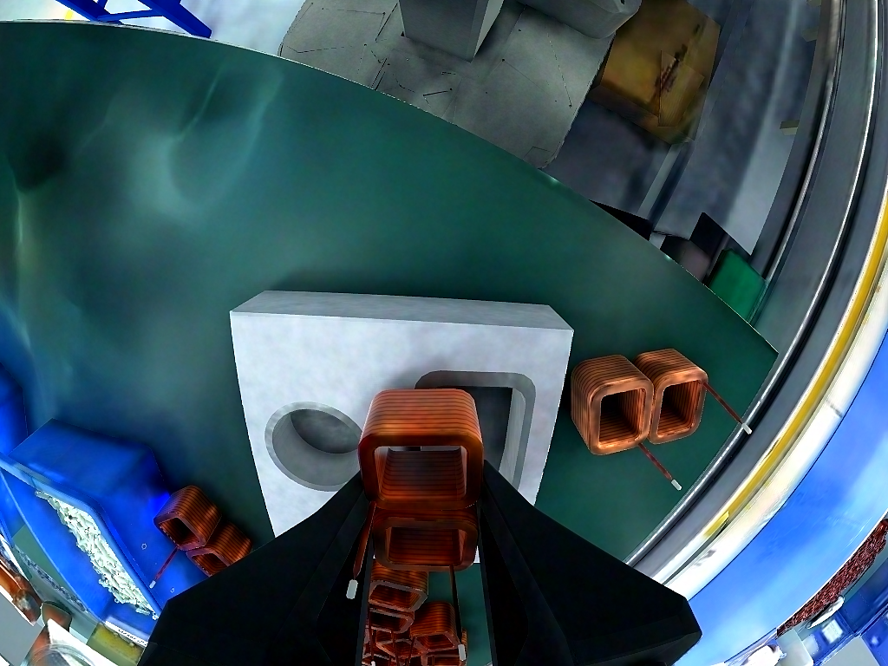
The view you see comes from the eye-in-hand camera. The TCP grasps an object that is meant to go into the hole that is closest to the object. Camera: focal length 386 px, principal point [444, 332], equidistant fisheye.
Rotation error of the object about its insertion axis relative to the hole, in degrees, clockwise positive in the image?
-3

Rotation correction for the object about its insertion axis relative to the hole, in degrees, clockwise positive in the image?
+3

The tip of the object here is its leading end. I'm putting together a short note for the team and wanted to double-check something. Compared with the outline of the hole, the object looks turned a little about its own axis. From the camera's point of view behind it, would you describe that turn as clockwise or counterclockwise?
Counterclockwise

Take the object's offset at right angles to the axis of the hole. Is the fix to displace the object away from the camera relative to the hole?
Yes

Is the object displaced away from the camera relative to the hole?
No

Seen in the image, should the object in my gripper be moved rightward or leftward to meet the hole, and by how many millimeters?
Rightward, 13.9 mm
